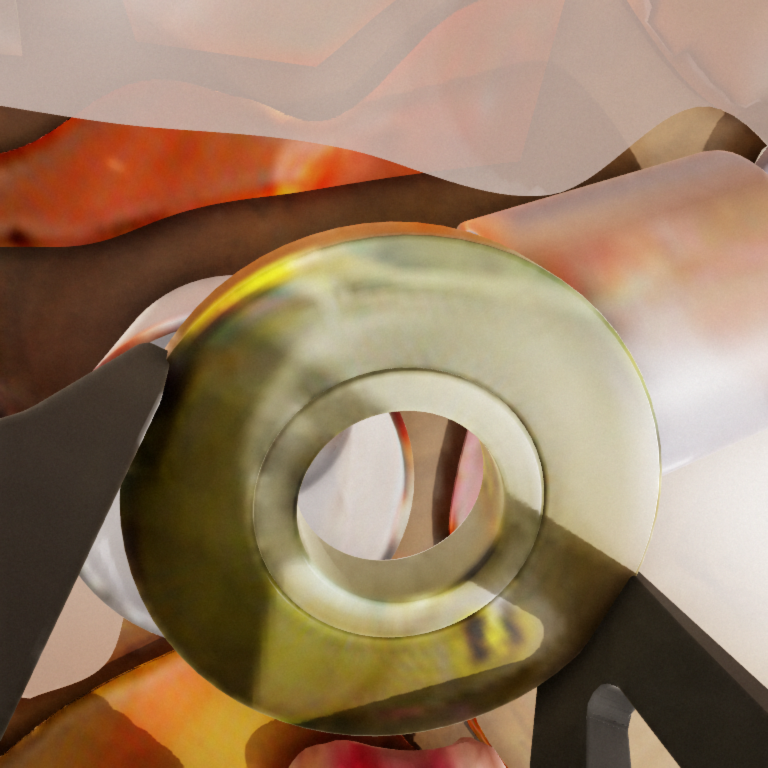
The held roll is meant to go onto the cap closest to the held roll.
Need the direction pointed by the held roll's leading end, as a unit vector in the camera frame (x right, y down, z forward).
[-0.14, -0.31, 0.94]
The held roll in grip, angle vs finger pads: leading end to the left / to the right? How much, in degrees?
0°
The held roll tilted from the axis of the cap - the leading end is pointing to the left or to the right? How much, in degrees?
1° right
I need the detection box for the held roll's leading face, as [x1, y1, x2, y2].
[130, 221, 628, 686]
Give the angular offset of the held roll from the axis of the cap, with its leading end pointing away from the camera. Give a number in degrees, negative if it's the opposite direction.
-2
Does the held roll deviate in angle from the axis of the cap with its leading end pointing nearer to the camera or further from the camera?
nearer
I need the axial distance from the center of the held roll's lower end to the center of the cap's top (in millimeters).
6
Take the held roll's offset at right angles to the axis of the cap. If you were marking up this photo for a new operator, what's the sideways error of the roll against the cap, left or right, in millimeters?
Right, 18 mm
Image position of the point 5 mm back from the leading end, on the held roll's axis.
x=395, y=491
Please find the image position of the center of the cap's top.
x=236, y=490
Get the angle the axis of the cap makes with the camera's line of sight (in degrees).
23
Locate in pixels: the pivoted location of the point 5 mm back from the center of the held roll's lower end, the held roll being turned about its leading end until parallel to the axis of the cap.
x=395, y=489
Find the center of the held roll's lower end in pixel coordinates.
x=388, y=472
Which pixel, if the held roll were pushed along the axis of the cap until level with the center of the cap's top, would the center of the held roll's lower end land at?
x=380, y=453
